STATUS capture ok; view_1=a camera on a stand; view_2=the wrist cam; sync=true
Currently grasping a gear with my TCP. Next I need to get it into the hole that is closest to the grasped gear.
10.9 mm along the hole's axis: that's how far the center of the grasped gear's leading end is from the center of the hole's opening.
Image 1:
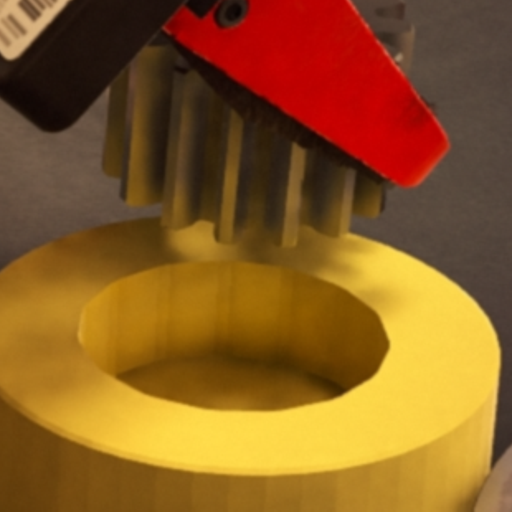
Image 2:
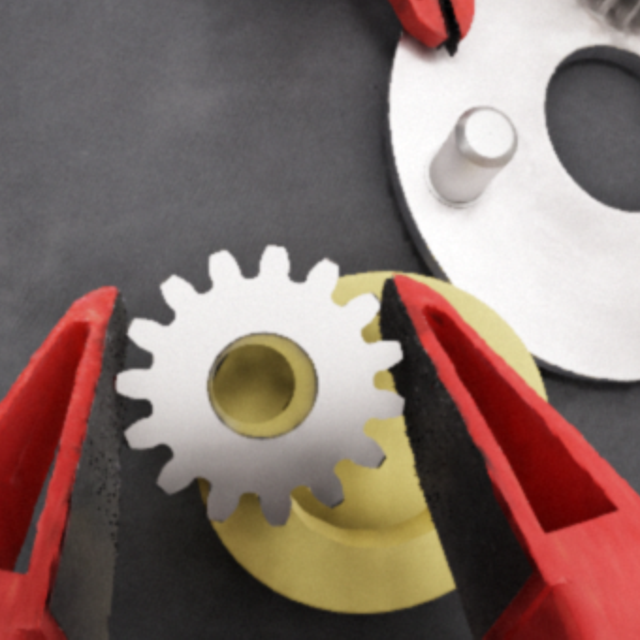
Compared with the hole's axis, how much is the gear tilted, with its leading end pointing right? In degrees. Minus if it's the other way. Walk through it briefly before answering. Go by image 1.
Leading end at (248, 170)
10 mm back along its center line: (254, 110)
If it were straight, that would be at (252, 107)
The difference has a component of 2.4 px right
At about 7.04 px/mm, that's 2.4 / 7.04 = 0.3 mm
Its tail end leans asin(0.3 / 10) = 2° that way, so its leading end points left
Answer: -2

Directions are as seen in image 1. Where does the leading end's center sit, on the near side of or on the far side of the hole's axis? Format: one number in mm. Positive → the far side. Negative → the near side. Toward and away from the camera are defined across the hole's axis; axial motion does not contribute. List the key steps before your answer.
Leading end at (248, 170), hole at (233, 333)
Gap along the axis ≈ 10.9 mm
Pushed straight in, it lands at (244, 237)
Its miss has a component of 96.2 px to the far side
Scale that way ≈ 3.33 px/mm
Offset = 96.2 / 3.33 = 28.9 mm
Answer: 28.9

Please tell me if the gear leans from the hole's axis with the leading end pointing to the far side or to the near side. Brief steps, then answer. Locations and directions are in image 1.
Leading end at (248, 170)
10 mm back along its center line: (254, 110)
If it were straight, that would be at (252, 107)
The difference has a component of 2.3 px to the near side
At about 3.03 px/mm, that's 2.3 / 3.03 = 0.8 mm
Its tail end leans asin(0.8 / 10) = 5° that way, so its leading end points to the far side
Answer: Far side

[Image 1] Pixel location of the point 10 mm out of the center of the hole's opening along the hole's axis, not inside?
(237, 269)

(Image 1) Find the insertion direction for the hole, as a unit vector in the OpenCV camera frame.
[-0.04, 0.89, 0.45]

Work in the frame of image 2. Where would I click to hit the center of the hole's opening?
(382, 447)

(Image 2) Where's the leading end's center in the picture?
(253, 383)

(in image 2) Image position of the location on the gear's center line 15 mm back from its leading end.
(258, 384)

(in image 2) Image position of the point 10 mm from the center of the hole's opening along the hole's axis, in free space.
(391, 453)

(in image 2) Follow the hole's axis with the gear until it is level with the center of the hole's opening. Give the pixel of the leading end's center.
(255, 383)

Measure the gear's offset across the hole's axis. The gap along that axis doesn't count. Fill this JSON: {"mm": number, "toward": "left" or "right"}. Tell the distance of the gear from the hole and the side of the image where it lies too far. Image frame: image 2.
{"mm": 24.9, "toward": "left"}
